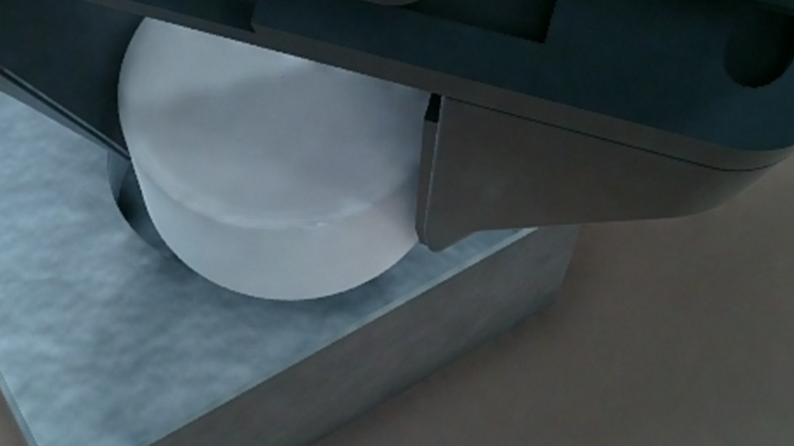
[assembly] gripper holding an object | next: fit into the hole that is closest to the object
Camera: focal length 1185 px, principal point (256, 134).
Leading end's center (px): (292, 159)
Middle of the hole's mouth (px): (255, 150)
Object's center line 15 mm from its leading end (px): (285, 97)
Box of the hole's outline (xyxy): [107, 41, 403, 278]
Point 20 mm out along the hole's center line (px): (250, 54)
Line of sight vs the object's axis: 29°
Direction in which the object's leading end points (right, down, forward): [0.08, 0.50, 0.86]
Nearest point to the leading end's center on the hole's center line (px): (253, 111)
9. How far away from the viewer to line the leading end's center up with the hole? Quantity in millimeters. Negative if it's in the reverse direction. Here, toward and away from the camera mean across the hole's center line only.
8.1
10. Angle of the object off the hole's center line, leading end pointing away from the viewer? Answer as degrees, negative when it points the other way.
8
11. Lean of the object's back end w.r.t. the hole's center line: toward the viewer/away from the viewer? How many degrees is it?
Toward, 8°
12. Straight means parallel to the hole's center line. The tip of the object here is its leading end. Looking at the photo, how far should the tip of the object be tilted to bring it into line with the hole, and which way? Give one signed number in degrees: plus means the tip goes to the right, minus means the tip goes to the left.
-3°
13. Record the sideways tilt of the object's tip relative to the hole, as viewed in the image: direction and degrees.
Right, 3°
